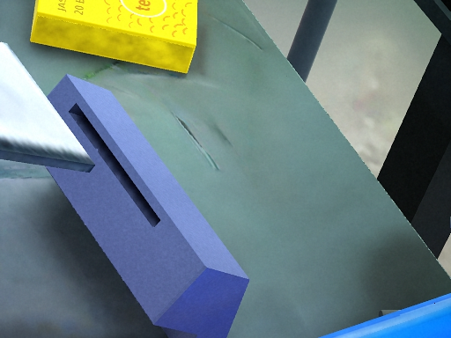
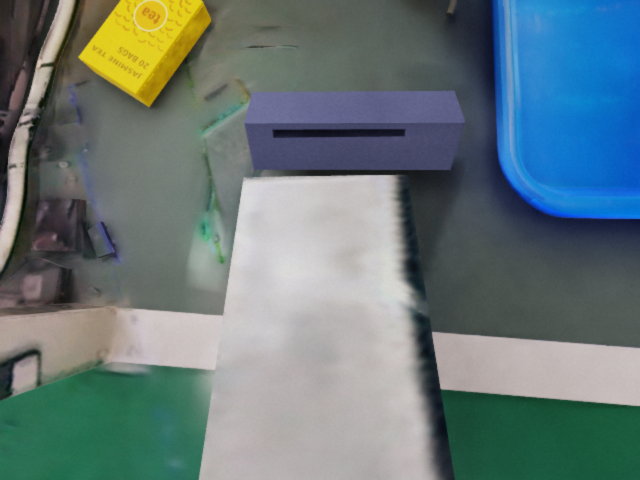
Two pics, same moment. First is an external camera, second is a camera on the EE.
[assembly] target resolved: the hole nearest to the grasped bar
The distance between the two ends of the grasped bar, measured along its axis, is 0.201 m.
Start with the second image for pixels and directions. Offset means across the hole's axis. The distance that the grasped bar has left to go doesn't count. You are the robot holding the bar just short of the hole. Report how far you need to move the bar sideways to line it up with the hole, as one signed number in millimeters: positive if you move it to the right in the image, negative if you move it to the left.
+6.7 mm
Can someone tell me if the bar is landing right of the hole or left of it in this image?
It's landing left of it.
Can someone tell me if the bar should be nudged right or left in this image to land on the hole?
It should be nudged right.
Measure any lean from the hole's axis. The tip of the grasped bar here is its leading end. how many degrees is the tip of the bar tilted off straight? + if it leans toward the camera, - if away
+7°
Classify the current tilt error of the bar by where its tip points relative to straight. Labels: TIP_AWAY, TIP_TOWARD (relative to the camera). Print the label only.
TIP_TOWARD
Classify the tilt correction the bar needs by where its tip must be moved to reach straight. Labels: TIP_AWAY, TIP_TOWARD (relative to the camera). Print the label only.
TIP_AWAY
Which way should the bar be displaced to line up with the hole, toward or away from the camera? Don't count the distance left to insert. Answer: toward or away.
away
